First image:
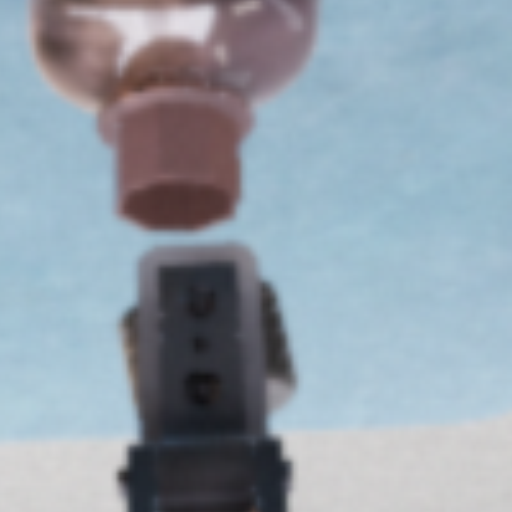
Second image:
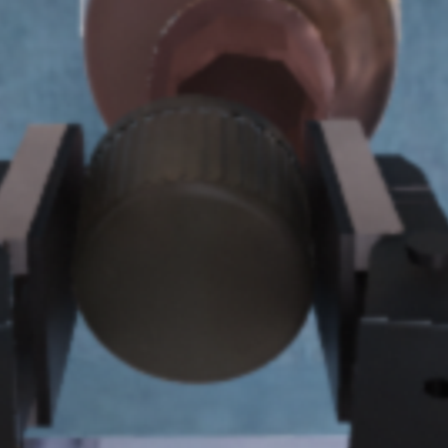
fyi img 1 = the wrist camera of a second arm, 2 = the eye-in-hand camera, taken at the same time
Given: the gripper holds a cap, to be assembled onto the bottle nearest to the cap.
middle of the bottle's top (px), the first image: (177, 206)
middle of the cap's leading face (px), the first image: (197, 312)
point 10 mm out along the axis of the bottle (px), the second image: (244, 146)
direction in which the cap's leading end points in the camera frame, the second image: [0.01, -0.42, 0.91]
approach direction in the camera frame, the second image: [0.01, -0.25, 0.97]
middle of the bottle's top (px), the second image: (242, 122)
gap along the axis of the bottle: 19.2 mm
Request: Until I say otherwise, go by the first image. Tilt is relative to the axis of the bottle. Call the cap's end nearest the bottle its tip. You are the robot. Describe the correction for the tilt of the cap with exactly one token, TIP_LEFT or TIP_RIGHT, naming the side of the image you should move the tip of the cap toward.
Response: TIP_RIGHT
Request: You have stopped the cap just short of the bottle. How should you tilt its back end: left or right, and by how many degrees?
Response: Left, 11°
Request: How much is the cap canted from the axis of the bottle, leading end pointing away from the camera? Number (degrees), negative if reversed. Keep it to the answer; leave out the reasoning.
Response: 0
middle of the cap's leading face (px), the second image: (195, 196)
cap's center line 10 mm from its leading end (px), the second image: (194, 241)
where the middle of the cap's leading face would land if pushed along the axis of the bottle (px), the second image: (197, 144)
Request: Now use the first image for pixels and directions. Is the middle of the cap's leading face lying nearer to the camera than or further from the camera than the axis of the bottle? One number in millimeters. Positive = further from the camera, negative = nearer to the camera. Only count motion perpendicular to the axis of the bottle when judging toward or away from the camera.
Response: +6.7
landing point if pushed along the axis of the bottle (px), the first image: (195, 221)
